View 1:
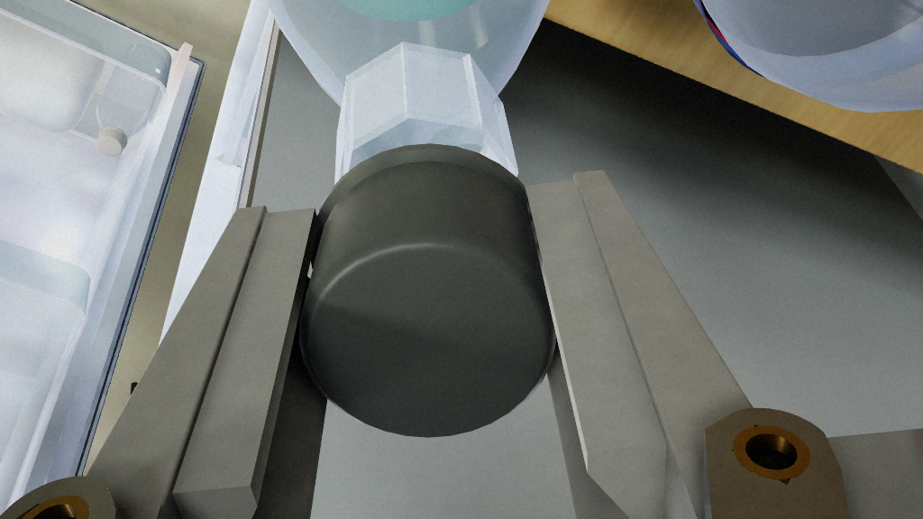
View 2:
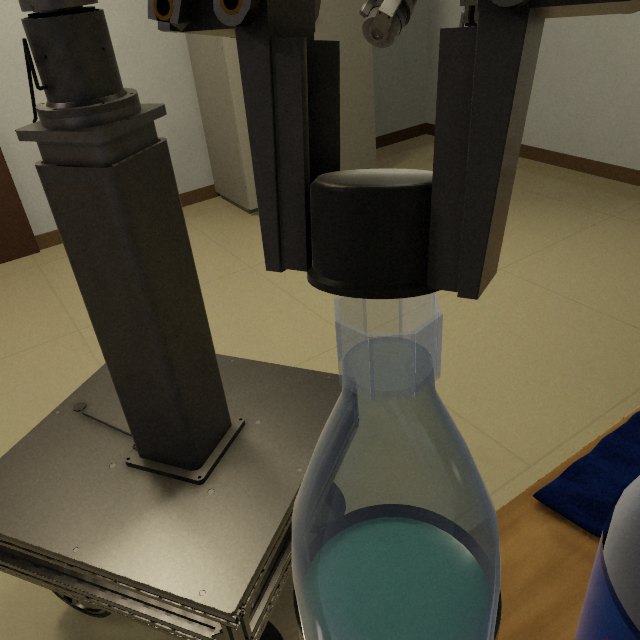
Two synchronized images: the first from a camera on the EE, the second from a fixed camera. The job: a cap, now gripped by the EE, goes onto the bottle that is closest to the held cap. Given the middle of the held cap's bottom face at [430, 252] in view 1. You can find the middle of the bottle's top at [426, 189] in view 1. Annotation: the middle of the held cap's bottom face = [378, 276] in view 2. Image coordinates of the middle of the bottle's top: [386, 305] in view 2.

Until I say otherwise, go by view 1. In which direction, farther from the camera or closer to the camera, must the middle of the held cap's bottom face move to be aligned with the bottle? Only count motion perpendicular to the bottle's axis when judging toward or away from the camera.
closer
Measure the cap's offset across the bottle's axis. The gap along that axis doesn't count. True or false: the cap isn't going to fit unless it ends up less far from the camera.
True
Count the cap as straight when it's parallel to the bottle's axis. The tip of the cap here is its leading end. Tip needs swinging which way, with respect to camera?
Toward the camera.
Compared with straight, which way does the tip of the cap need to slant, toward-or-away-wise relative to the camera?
Toward the camera
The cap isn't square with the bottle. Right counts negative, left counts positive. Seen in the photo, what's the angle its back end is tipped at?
3°
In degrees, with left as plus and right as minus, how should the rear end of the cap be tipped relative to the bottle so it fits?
-3°
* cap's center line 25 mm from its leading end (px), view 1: [427, 346]
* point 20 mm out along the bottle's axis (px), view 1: [432, 271]
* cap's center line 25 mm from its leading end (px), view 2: [380, 179]
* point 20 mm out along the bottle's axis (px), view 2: [384, 240]
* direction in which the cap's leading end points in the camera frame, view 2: [0.03, 0.94, 0.35]
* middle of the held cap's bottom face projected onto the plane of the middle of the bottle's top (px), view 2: [380, 312]
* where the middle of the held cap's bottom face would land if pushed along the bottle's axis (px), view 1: [427, 208]
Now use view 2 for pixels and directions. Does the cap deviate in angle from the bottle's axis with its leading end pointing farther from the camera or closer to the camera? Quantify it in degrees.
closer, 12°
